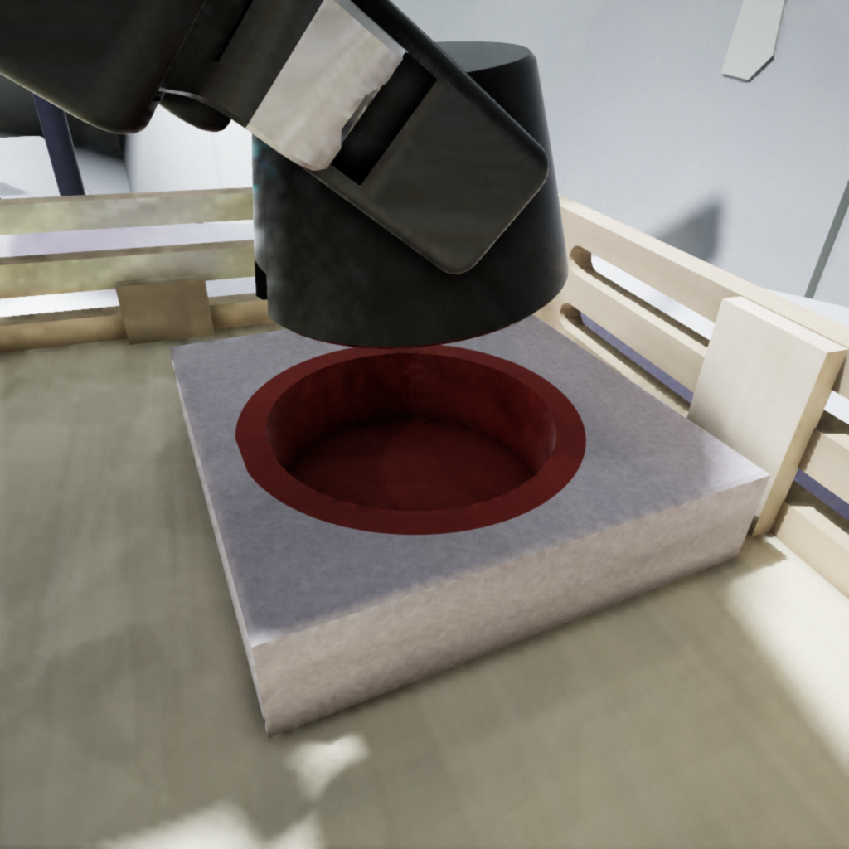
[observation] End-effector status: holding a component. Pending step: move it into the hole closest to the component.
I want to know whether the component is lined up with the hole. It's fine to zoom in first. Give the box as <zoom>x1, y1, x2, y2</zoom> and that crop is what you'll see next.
<zoom>200, 110, 690, 600</zoom>
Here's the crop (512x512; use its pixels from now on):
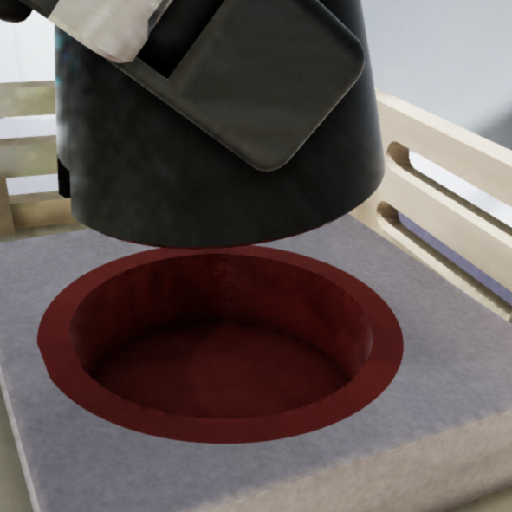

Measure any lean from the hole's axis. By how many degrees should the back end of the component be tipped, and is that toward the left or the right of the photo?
5.6°, toward the right.

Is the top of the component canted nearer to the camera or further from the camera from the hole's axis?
nearer
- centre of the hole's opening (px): [221, 320]
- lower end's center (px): [221, 170]
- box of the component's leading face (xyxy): [60, 115, 384, 251]
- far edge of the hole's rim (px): [222, 253]
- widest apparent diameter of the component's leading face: 325 px
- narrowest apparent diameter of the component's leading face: 134 px
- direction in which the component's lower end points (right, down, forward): [0.07, 0.80, 0.60]
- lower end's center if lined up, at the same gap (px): [224, 170]
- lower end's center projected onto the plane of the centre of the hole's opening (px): [218, 321]
